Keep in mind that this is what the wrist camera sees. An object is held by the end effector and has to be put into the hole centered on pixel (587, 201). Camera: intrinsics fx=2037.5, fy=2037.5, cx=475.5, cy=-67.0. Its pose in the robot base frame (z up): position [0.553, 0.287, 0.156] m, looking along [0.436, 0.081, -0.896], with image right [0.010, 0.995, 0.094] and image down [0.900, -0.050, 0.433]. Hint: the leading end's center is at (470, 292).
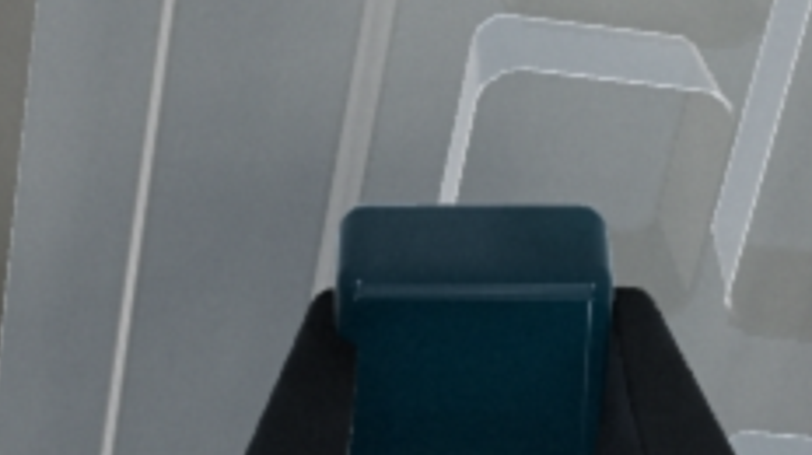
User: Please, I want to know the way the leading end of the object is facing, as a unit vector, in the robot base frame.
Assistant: [-0.11, 0.08, -0.99]

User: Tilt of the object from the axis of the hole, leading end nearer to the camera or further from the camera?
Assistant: nearer

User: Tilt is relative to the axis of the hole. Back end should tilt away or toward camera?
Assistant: toward

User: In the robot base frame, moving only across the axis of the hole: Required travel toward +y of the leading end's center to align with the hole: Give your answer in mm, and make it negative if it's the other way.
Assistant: 10.9

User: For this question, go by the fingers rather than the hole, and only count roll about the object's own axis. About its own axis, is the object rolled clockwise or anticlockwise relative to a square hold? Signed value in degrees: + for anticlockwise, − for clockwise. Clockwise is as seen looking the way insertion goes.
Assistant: 5

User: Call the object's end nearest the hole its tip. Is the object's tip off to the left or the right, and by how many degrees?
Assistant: The right, 5°

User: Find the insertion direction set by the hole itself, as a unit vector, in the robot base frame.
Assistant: [0.00, 0.00, -1.00]

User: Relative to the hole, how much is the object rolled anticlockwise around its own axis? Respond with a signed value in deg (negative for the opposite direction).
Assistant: 10

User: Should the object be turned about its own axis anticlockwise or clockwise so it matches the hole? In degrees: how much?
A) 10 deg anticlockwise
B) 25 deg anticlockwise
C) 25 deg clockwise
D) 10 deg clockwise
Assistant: D

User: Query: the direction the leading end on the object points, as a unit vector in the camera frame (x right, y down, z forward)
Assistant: [-0.02, -0.54, 0.84]

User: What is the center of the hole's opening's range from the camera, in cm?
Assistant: 17.3 cm

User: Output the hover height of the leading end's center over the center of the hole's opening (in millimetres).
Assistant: 11.3

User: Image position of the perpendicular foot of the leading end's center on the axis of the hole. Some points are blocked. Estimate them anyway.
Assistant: (607, 280)

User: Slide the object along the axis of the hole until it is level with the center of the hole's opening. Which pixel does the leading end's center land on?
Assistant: (458, 213)

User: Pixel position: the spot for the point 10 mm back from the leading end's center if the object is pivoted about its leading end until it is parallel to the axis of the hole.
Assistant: (483, 372)
